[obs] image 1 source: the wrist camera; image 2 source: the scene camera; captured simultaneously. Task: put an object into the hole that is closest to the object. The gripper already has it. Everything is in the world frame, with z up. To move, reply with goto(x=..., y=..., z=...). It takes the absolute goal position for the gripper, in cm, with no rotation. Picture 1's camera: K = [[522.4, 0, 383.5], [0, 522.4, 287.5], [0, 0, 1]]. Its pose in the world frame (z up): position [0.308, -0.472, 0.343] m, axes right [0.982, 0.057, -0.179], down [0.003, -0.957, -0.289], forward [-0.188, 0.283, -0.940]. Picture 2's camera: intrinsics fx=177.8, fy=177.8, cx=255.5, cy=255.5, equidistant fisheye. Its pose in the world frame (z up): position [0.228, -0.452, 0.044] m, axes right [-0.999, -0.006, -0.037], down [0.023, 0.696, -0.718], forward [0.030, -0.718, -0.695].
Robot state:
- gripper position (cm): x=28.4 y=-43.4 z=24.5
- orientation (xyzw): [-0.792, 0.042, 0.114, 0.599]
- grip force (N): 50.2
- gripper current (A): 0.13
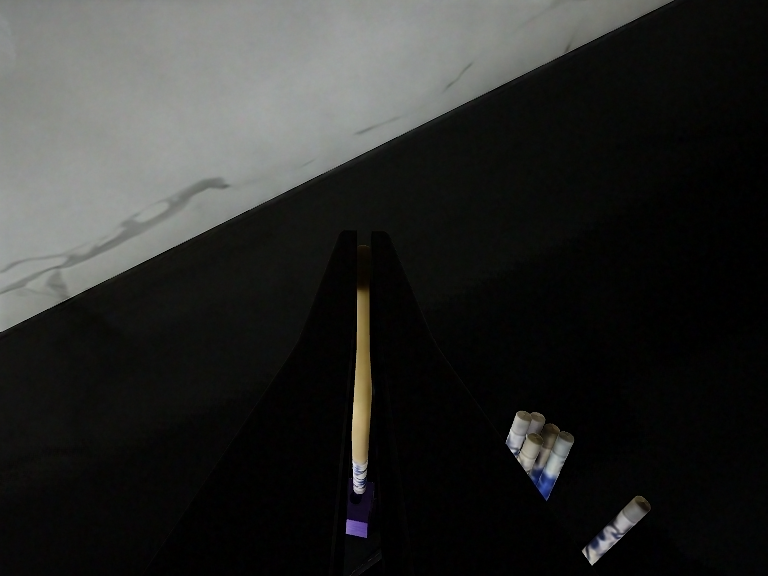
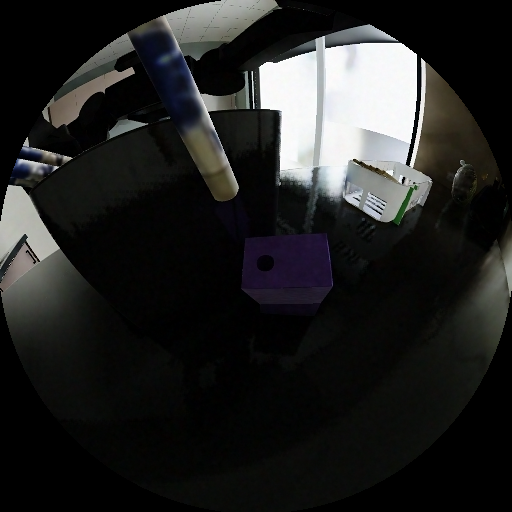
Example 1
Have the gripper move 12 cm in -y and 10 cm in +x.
goto(x=38.4, y=-55.4, z=24.5)
